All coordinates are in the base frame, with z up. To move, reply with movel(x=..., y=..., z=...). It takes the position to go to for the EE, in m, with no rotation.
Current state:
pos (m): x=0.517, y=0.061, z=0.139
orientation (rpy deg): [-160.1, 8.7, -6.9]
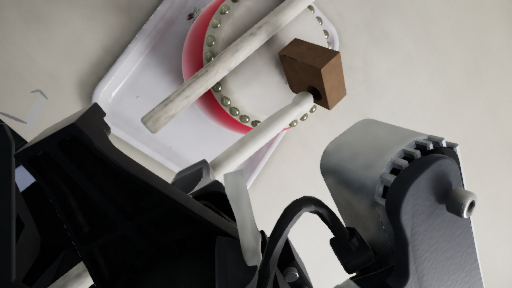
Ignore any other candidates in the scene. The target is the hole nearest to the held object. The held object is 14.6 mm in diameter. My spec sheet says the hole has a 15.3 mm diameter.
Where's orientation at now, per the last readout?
[-160.1, 8.7, -6.9]
